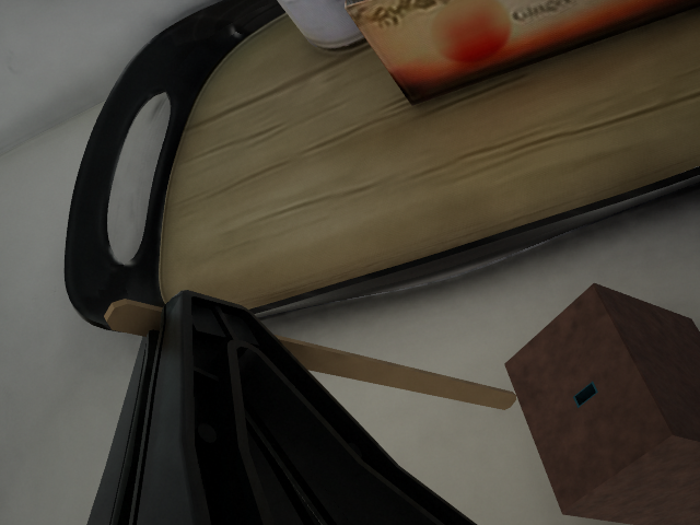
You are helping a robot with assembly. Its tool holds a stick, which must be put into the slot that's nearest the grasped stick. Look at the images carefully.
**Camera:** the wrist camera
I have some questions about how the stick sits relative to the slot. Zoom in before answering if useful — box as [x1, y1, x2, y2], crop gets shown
[380, 235, 670, 525]
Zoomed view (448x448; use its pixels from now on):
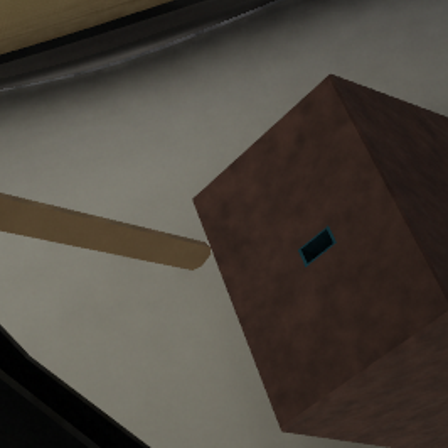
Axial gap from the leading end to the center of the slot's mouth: 28.5 mm
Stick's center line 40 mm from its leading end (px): (47, 222)
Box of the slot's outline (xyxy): [301, 228, 333, 263]
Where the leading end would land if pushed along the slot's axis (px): (326, 286)
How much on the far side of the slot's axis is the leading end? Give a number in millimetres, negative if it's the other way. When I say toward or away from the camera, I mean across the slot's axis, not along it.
-3.9
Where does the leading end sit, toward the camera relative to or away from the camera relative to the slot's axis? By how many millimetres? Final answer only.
Toward, 3.9 mm
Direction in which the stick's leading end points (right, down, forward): [0.67, 0.24, 0.70]
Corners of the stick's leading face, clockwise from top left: (209, 243), (215, 248), (197, 271), (192, 266)
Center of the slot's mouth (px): (317, 246)
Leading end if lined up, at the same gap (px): (195, 214)
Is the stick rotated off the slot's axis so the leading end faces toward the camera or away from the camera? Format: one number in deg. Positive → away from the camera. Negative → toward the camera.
15.6
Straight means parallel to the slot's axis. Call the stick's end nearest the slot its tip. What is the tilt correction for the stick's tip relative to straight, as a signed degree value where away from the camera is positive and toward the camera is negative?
-15.6°
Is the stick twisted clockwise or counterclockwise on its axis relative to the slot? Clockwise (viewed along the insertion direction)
Counterclockwise
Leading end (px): (203, 257)
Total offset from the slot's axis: 7.3 mm
